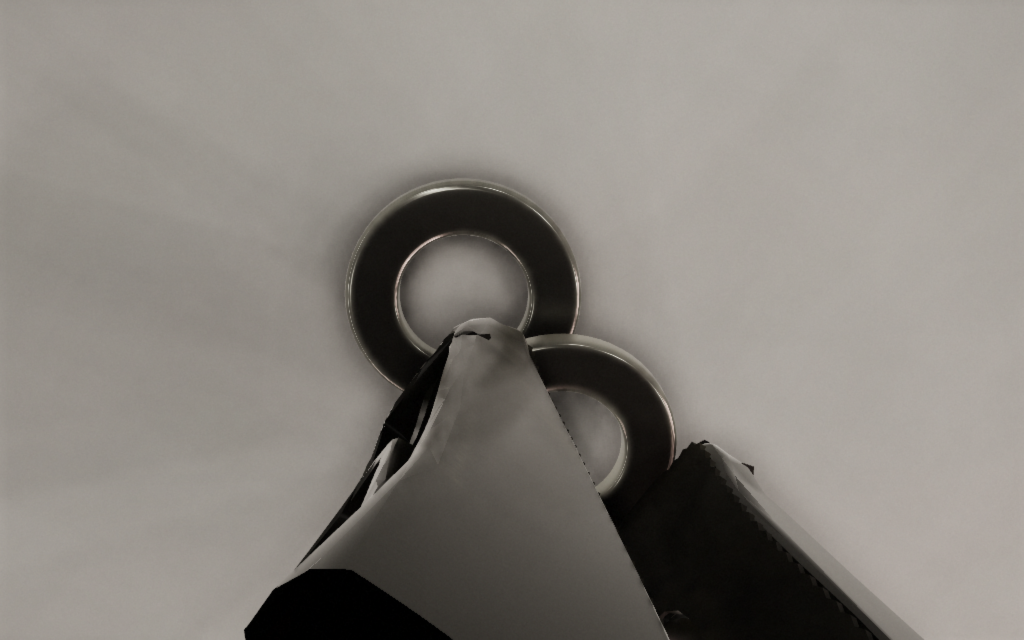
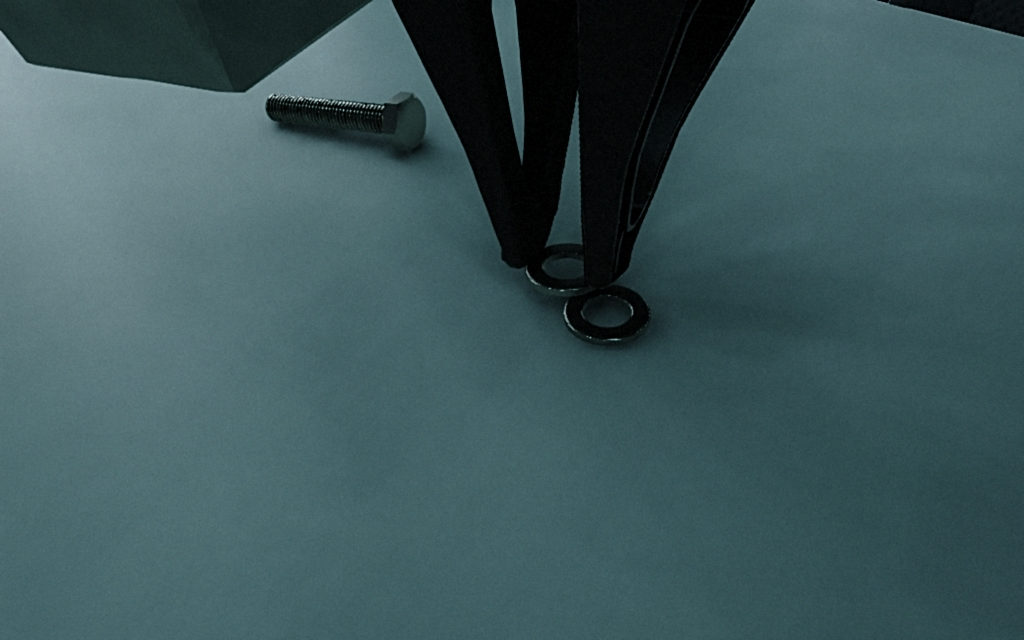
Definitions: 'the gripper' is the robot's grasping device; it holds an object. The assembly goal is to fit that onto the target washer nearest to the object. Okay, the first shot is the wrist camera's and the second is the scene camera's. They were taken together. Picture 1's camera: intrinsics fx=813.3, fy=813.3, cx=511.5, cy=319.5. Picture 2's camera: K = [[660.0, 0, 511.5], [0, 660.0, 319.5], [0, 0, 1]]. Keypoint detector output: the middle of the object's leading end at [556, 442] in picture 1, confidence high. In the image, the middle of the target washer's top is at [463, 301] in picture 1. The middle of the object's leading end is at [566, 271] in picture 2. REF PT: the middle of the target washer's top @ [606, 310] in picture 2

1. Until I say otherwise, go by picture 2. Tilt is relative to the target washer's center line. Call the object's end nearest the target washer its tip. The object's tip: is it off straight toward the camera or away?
Toward, by 3°.

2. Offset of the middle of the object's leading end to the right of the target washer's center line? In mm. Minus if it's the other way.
-9.3

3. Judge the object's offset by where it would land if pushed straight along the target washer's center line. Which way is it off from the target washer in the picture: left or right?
Left

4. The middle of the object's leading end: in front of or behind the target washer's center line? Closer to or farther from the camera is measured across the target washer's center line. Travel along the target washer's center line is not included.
behind

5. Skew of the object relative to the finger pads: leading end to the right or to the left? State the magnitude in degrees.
Unclear from this view: probably between 7° left and 23° right. I'd look again from closer, or from another side.

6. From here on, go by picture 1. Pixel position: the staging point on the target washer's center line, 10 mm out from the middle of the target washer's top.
[463, 339]

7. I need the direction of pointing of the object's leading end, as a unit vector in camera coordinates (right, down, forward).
[-0.06, -0.34, 0.94]

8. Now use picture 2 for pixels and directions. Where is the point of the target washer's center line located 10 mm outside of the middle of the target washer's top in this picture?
[608, 274]

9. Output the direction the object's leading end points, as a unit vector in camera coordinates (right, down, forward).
[0.07, 0.78, 0.63]

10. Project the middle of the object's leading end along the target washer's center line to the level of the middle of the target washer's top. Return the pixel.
[566, 281]

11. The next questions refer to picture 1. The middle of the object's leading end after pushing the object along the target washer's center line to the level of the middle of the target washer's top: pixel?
[553, 428]

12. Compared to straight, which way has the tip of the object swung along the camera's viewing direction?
Toward the camera
